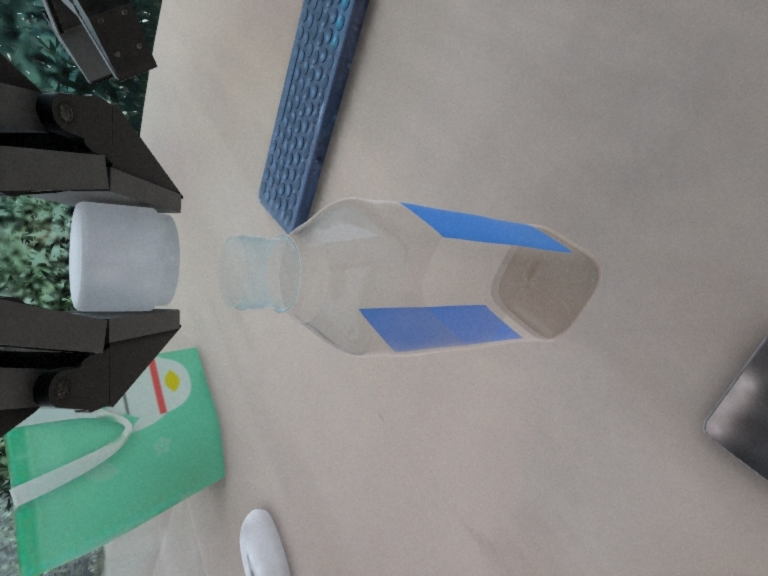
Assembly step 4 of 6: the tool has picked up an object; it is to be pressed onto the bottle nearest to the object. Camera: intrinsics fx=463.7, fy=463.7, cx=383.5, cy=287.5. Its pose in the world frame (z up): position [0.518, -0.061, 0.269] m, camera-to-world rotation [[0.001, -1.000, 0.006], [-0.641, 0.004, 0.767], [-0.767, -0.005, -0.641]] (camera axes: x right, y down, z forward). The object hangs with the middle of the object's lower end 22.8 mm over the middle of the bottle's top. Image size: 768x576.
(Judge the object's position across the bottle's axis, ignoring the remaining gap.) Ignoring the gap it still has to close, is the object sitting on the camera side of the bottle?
No
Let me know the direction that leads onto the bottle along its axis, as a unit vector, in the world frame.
[0.00, 0.00, -1.00]
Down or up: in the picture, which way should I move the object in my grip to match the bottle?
down
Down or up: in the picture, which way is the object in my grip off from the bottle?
up
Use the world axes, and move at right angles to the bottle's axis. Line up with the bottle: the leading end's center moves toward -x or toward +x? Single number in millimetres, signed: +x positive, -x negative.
-3
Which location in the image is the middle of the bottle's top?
[237, 272]
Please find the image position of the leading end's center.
[166, 260]
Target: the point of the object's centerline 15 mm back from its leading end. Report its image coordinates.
[113, 257]
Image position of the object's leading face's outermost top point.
[167, 214]
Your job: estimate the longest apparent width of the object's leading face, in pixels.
91
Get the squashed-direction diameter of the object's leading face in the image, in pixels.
25
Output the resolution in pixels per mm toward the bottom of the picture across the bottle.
2.9
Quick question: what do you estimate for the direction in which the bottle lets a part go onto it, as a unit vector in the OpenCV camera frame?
[0.77, 0.00, 0.64]
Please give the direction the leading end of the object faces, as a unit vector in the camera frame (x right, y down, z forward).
[0.77, 0.01, 0.64]
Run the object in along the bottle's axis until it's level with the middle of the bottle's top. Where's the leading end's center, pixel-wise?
[235, 263]
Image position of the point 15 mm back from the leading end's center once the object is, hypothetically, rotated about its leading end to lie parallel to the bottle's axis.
[113, 258]
